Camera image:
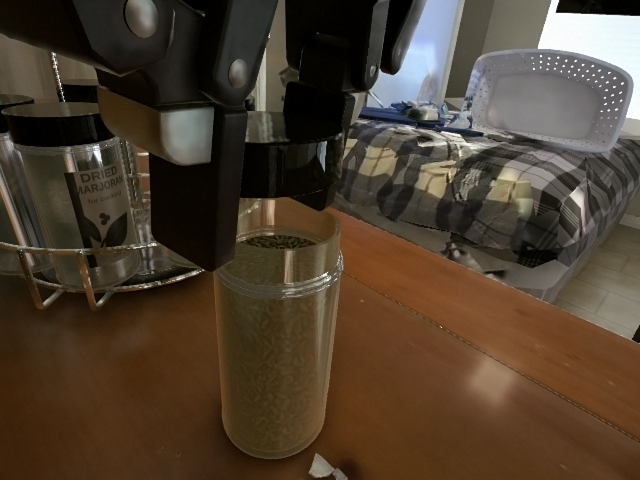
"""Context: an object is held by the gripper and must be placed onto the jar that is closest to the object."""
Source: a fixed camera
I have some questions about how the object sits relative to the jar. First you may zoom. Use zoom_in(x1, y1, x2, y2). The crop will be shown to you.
zoom_in(100, 70, 390, 360)
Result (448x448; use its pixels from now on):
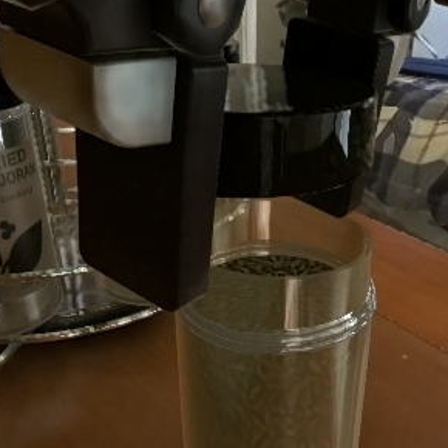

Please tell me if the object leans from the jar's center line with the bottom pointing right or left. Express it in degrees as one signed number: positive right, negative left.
1

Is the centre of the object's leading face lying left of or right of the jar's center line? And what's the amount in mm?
left, 5.5 mm

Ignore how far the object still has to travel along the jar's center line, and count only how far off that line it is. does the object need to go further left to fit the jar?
no

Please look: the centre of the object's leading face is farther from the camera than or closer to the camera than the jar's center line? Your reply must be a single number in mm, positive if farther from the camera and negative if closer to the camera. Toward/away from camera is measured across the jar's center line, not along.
-5.9

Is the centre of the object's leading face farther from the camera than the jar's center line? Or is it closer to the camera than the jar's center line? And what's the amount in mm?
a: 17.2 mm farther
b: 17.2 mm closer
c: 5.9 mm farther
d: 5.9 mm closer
d

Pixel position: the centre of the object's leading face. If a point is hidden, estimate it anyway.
(249, 154)

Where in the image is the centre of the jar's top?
(277, 233)

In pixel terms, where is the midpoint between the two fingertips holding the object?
(241, 238)

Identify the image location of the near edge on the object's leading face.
(245, 199)

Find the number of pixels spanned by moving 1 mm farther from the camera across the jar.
2.0

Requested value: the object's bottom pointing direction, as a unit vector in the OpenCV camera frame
[-0.05, 0.89, 0.46]

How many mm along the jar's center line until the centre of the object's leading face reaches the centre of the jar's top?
18.2 mm

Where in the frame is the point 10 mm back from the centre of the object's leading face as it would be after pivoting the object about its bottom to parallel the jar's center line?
(249, 98)

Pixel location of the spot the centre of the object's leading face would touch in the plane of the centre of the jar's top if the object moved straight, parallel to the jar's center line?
(249, 245)
